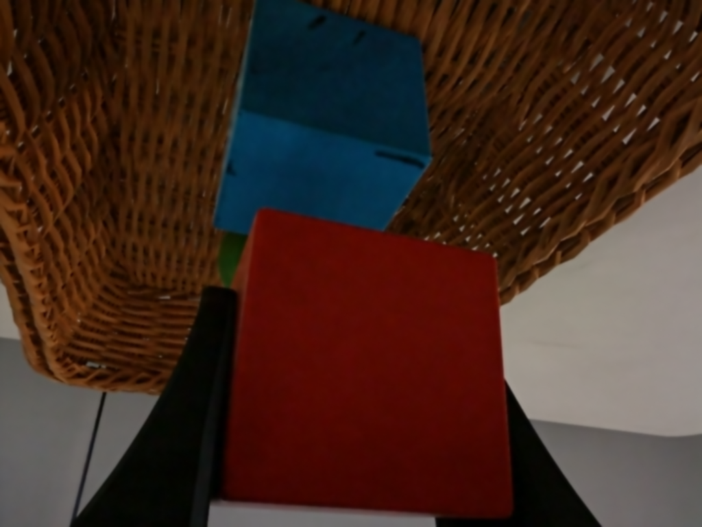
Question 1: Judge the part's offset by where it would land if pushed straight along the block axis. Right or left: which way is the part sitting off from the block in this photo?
right
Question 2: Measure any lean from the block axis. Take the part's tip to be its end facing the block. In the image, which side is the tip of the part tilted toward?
Right
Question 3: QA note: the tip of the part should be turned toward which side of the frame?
Left
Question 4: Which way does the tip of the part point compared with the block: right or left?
Right
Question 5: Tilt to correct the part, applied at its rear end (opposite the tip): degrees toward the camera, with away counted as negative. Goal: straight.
7°
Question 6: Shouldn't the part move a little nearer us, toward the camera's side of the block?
No
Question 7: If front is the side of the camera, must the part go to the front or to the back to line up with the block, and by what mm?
To the back, 13.0 mm.
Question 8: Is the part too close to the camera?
Yes.
